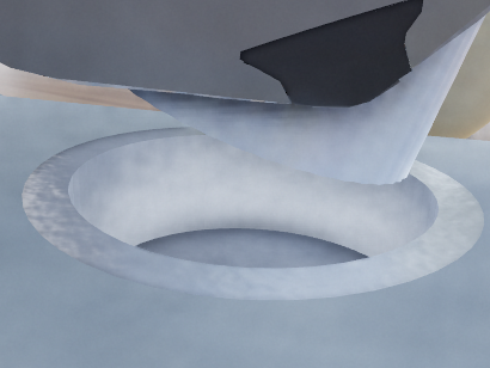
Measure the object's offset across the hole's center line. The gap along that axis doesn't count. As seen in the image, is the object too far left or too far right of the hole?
Too far left

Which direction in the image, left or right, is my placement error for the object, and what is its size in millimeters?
Left, 0.8 mm

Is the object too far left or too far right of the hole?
left

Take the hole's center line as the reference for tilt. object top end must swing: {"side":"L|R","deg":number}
{"side":"L","deg":18.4}
